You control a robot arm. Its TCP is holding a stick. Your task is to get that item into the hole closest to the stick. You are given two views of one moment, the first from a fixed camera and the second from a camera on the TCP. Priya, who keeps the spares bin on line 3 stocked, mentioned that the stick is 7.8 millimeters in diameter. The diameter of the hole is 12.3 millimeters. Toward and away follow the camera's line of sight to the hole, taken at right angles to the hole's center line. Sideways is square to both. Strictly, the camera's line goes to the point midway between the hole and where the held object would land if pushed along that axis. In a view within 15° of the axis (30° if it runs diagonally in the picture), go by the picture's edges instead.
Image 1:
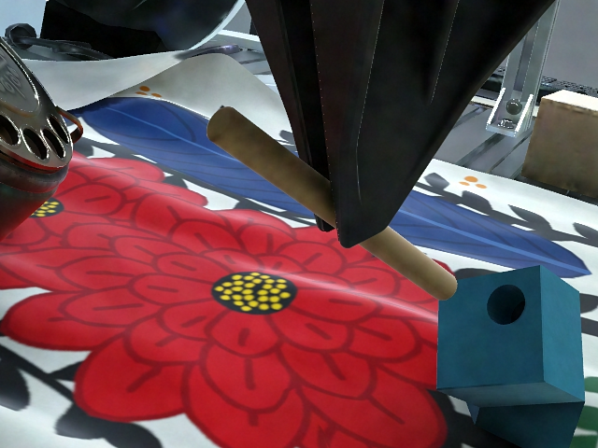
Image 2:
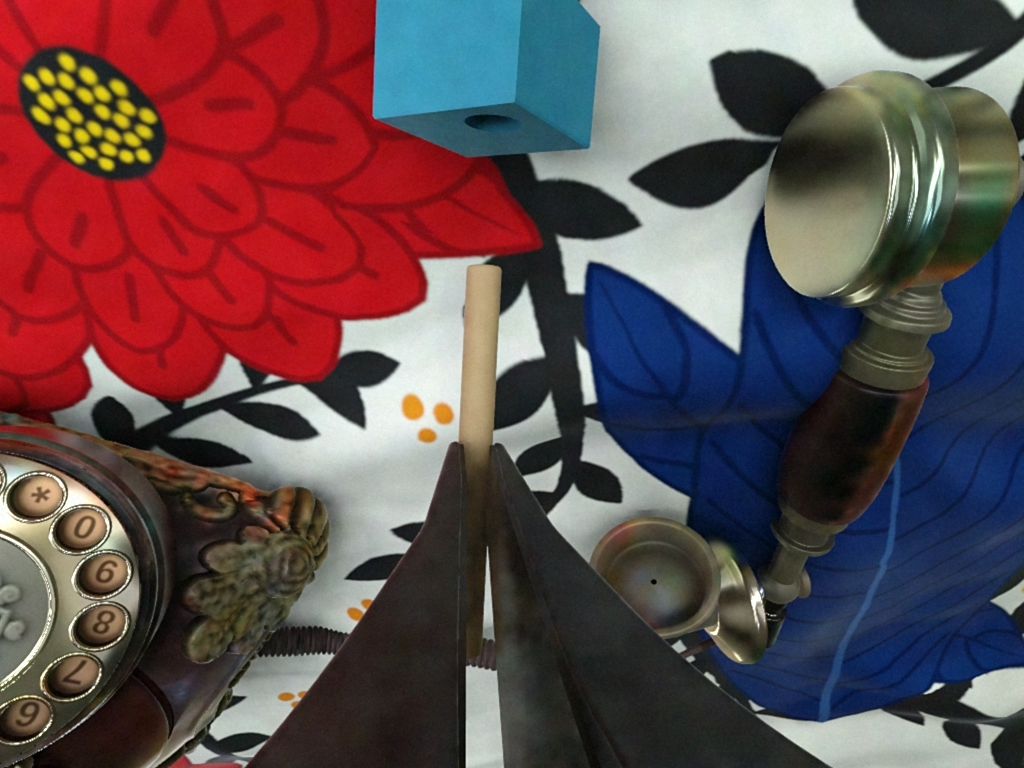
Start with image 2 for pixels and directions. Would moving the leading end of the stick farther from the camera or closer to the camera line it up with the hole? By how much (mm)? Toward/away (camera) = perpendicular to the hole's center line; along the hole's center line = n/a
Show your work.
Image 2: leading end at (484, 266), hole at (494, 123)
Image 1: leading end at (445, 287), hole at (505, 304)
Let g be the gap along the axis, d the offset away from image 2's camera, and s the offset to the right in image 2
s ≈ -0.2 mm
In image 2 it looks 28.9 mm out along the axis: 0.96 g + 0.26 d = 28.9
In image 1 it looks 4.4 mm across the axis (down is positive): 1.0 d - 0.04 s = 4.4
Solving: g = 28.9 mm, d = 4.4 mm
Final answer: closer, 4.4 mm
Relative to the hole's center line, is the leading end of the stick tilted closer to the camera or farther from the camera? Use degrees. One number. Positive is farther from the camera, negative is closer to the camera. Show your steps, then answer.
If it were straight, the stick would be seen about 87° from end-on
It's seen about 83° from end-on
Its tail end leans 87 - 83 = 4° closer to the camera, so its leading end points farther from the camera
Final answer: +4
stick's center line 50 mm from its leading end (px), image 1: (337, 208)
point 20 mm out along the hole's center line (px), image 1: (470, 283)
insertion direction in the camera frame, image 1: [0.66, 0.36, 0.66]
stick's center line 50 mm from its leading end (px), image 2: (473, 488)
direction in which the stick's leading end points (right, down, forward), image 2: [0.05, -1.00, -0.08]
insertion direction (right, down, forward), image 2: [0.07, -0.99, -0.15]
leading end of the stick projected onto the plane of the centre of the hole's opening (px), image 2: (492, 129)
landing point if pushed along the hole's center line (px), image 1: (497, 317)
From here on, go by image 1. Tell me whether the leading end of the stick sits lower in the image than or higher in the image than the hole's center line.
lower
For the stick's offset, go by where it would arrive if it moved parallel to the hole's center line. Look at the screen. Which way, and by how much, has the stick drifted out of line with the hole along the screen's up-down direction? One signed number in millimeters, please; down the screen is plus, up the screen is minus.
+4.4 mm
